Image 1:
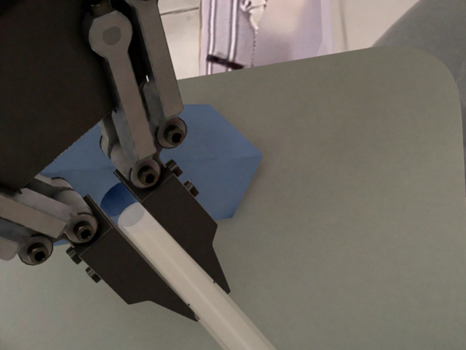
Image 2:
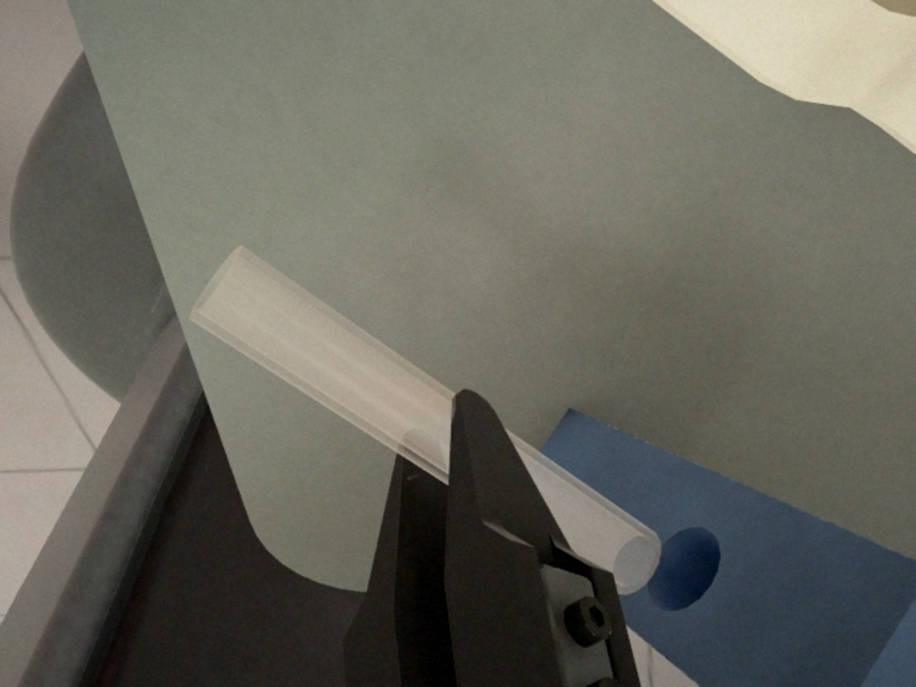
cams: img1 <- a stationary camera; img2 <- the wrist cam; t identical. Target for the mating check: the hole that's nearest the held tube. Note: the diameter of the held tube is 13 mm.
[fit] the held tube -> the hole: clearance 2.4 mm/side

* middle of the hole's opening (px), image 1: [120, 198]
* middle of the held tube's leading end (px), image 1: [133, 216]
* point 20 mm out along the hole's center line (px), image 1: [148, 232]
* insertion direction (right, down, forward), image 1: [-0.60, -0.60, 0.53]
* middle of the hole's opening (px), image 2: [682, 568]
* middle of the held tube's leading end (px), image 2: [633, 561]
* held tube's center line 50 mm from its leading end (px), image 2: [419, 417]
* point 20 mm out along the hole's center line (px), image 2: [611, 516]
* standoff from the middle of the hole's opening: 15.0 mm
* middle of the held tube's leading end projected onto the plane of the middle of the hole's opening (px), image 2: [688, 599]
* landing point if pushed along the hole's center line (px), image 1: [111, 191]
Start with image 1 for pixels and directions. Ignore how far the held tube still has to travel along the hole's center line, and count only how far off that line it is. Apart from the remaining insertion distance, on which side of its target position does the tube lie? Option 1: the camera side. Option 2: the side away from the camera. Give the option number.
1
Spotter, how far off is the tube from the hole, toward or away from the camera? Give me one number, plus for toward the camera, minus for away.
+7.2 mm
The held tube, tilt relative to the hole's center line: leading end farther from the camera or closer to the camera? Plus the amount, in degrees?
farther, 1 degree
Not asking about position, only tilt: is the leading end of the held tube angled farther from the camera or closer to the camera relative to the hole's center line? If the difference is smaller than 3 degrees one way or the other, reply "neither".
neither
